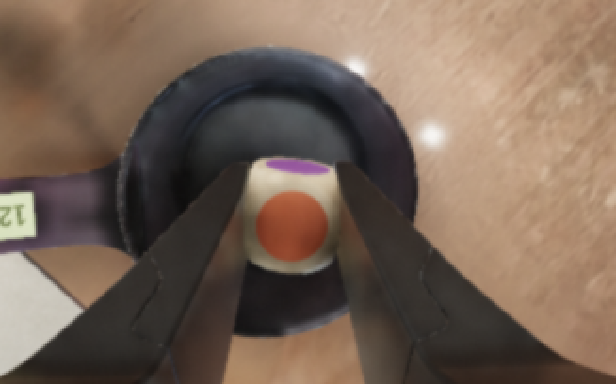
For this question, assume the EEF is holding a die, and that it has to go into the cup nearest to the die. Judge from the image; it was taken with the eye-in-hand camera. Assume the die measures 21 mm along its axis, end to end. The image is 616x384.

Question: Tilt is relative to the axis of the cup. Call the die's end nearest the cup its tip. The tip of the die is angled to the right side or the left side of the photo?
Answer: It is angled to the right side.
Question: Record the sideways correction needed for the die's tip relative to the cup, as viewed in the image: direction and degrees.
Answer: Left, 3.4°
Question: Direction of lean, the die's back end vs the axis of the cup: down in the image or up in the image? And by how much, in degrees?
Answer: 4.5° down
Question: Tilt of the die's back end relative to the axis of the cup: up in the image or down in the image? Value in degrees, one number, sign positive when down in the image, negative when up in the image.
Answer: 4.5
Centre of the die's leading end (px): (292, 198)
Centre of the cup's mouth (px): (273, 192)
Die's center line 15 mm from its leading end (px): (292, 216)
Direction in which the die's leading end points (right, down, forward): [-0.03, -0.07, 1.00]
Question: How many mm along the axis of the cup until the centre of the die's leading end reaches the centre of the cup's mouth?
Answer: Unclear from nearly end-on: probably 7 to 20 mm. A look from the side would help.
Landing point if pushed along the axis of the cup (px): (290, 191)
